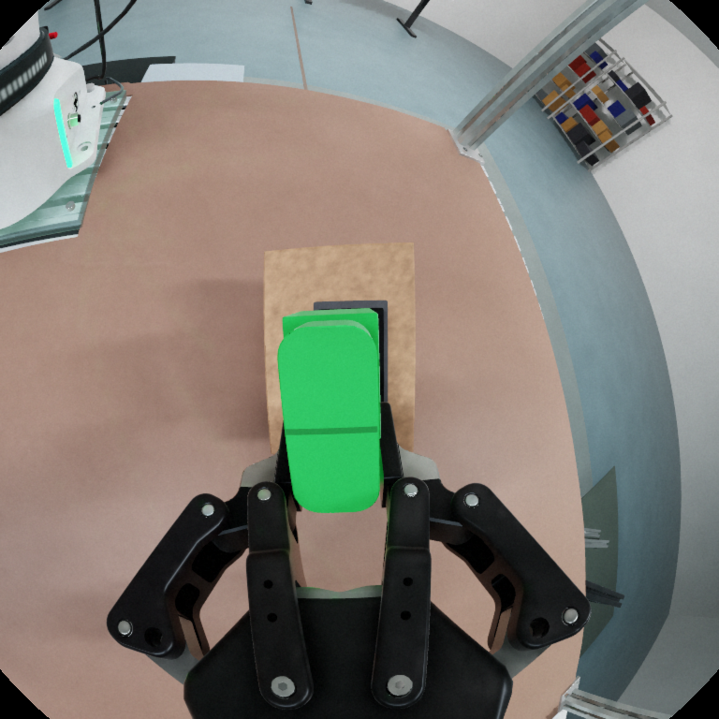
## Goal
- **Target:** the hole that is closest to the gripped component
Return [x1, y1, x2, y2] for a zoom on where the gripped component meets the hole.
[230, 280, 480, 530]
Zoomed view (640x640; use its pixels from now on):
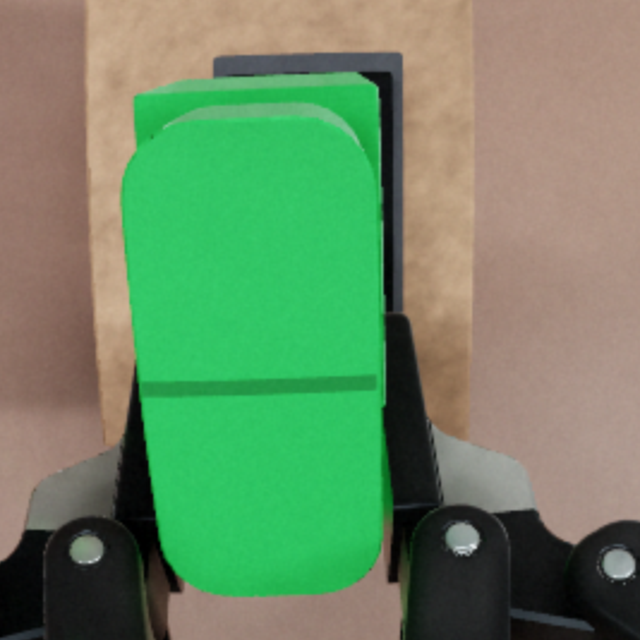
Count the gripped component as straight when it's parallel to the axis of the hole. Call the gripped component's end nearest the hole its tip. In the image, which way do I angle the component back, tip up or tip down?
Tip down
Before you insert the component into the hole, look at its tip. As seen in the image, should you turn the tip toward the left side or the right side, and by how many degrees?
The right side, 10 degrees
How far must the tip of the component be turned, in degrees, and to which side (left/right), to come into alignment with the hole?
10 degrees, right
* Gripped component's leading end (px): (275, 256)
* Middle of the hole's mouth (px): (307, 233)
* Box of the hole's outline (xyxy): [222, 71, 392, 388]
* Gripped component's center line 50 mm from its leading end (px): (261, 365)
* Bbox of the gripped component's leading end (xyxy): [175, 72, 369, 422]
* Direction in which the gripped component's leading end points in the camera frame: [-0.03, -0.19, 0.98]
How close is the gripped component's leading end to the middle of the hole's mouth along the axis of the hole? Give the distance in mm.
Hard to tell from nearly end-on: about 22 to 41 mm. A side view would settle it.
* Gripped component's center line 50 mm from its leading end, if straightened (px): (187, 324)
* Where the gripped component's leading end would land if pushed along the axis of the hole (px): (307, 232)
